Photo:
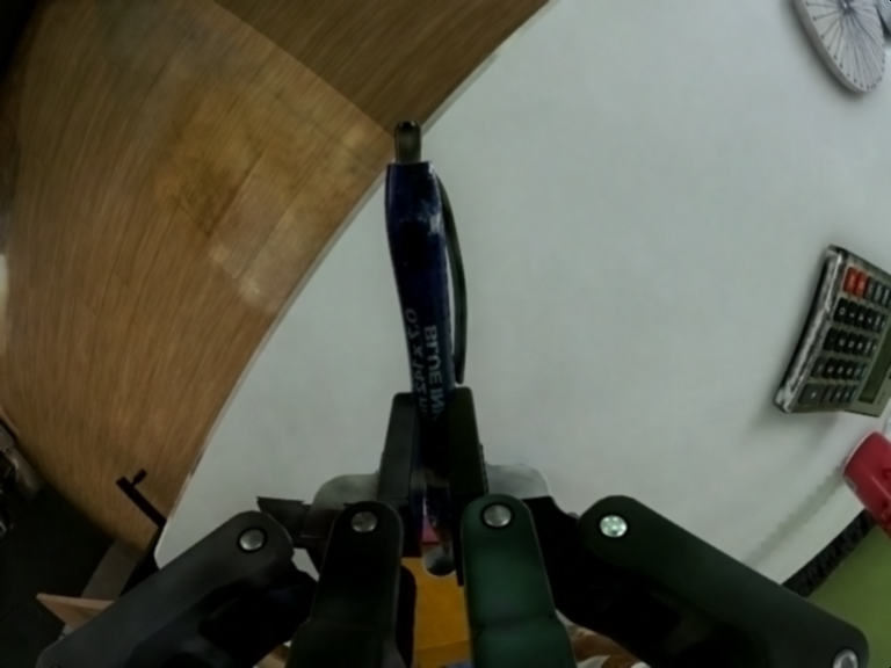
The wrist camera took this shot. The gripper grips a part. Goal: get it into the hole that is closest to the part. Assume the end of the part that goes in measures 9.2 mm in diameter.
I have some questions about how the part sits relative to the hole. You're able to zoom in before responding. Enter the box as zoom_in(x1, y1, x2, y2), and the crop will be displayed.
zoom_in(380, 480, 500, 600)
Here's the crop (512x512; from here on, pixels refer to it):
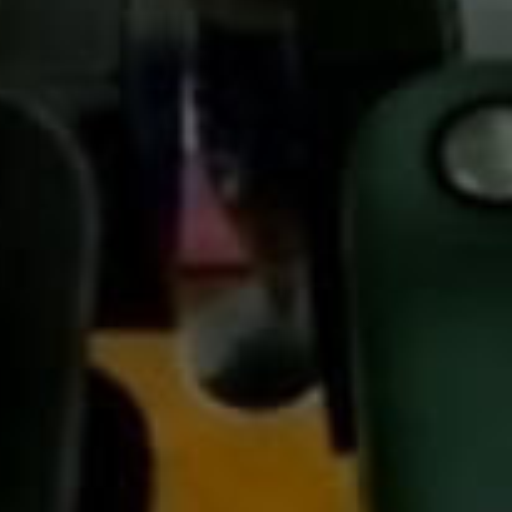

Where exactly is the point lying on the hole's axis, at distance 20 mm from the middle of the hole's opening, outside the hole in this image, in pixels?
(243, 234)

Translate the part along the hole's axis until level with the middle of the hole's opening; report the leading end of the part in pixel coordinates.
(292, 334)

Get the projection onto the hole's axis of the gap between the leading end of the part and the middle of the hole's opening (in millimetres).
5 mm

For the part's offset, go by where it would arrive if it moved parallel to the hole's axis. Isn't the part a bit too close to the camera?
No

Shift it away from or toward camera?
Toward

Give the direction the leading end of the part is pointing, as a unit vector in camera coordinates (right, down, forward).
[0.05, 0.87, 0.49]

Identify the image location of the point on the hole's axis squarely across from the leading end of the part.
(256, 326)

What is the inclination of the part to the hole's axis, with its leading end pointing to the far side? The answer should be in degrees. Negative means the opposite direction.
4

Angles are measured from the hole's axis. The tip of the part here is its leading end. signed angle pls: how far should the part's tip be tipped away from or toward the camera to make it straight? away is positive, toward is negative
-4°

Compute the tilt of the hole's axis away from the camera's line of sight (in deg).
31°

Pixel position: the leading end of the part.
(290, 309)

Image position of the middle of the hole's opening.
(259, 350)

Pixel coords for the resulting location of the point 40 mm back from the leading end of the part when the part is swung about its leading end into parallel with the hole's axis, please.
(262, 31)

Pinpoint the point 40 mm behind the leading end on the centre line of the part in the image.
(265, 62)

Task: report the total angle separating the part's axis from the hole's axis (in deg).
4°
